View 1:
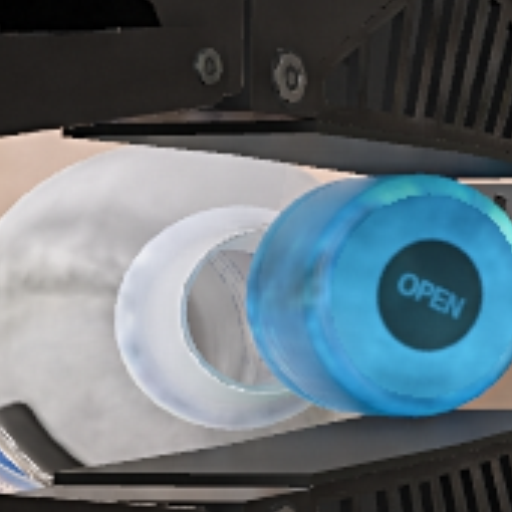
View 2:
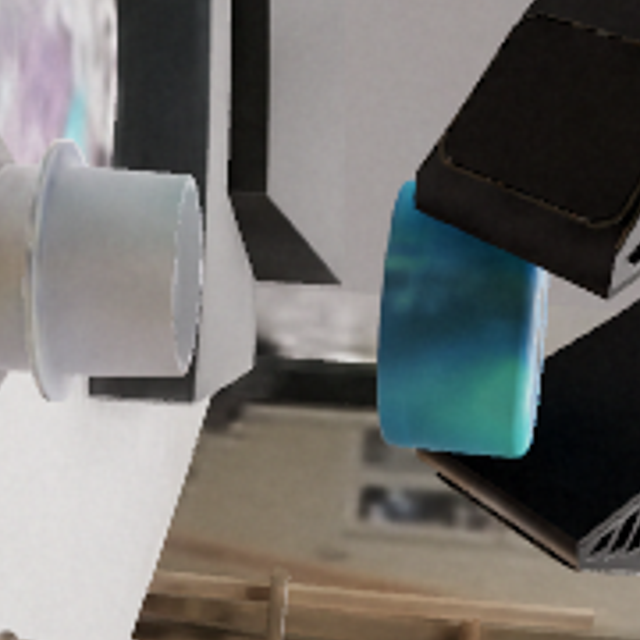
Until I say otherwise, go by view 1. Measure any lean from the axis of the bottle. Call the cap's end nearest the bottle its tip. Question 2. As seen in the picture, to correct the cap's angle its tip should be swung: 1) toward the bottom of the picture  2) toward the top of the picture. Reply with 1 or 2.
1
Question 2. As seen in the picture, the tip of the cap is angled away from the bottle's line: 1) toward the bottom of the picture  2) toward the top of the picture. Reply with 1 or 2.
2
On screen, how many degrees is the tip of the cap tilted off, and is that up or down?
4°, up
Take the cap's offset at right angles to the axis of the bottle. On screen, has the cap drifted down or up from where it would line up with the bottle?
Up
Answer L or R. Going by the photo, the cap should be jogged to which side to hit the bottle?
L
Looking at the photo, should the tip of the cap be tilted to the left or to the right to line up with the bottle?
To the right.
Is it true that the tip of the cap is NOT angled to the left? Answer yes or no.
no
